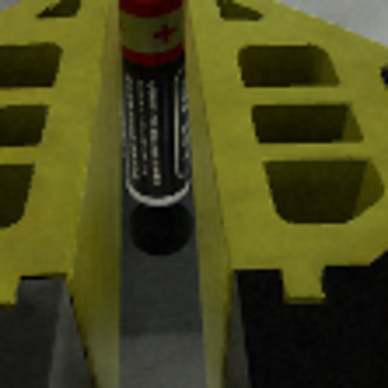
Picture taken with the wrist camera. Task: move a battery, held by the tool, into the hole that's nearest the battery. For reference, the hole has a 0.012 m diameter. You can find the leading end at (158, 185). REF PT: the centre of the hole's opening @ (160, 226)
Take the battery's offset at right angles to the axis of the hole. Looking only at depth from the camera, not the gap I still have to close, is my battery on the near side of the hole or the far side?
It's on the near side.
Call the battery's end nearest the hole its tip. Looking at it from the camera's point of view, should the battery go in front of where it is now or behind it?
behind
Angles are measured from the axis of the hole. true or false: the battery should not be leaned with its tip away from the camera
false
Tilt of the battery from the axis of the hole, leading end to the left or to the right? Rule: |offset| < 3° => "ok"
ok
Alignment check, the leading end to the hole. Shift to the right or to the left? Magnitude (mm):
0 mm
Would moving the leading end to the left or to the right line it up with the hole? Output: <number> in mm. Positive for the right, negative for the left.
0
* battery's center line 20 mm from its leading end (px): (154, 100)
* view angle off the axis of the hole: 27°
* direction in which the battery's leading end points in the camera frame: [0.00, 0.60, 0.80]
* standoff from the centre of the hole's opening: 19 mm
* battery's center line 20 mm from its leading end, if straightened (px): (153, 119)
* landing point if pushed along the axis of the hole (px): (162, 235)
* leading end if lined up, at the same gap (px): (156, 175)
